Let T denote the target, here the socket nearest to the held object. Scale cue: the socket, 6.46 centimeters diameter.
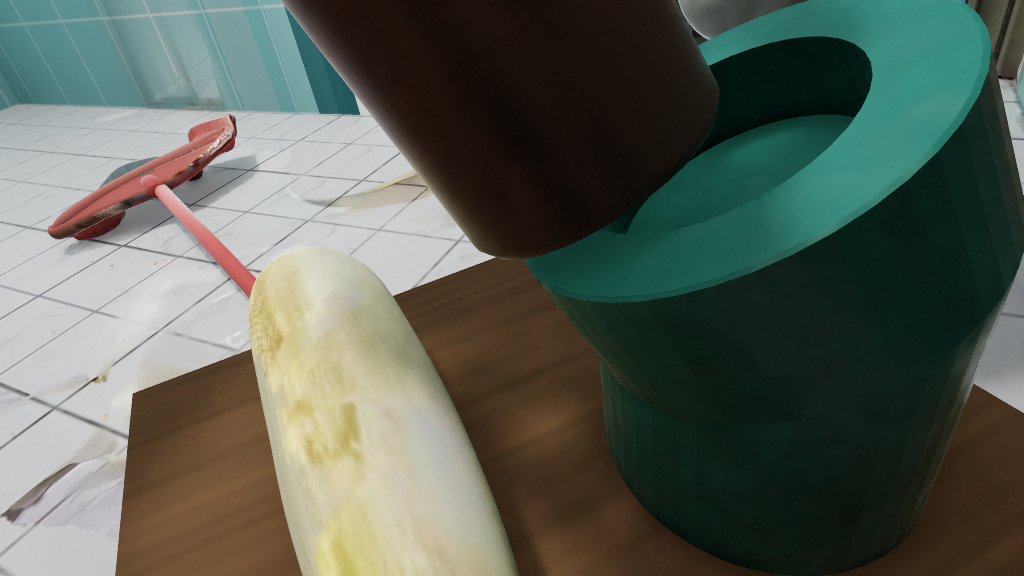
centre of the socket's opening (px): (707, 130)
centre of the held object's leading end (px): (592, 173)
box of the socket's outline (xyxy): [579, 36, 872, 233]
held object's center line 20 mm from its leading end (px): (545, 99)
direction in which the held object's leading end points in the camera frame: [0.57, 0.72, 0.39]
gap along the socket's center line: 4.9 mm
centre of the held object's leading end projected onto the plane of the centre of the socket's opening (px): (603, 188)

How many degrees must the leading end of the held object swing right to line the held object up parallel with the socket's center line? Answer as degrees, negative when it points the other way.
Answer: 0

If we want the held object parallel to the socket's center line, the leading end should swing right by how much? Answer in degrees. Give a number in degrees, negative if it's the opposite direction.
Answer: 0

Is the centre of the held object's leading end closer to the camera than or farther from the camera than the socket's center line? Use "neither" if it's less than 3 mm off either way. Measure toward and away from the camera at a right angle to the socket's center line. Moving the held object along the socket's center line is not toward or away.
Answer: neither

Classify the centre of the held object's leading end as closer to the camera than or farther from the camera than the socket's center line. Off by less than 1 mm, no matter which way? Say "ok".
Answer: farther

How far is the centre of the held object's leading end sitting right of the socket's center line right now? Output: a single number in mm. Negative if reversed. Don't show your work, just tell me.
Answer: -25.8

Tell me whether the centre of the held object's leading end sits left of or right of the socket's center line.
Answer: left

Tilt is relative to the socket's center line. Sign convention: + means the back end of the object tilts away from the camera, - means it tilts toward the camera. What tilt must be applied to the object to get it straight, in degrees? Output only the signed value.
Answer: -6

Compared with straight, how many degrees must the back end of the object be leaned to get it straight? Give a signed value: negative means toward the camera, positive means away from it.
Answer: -6°
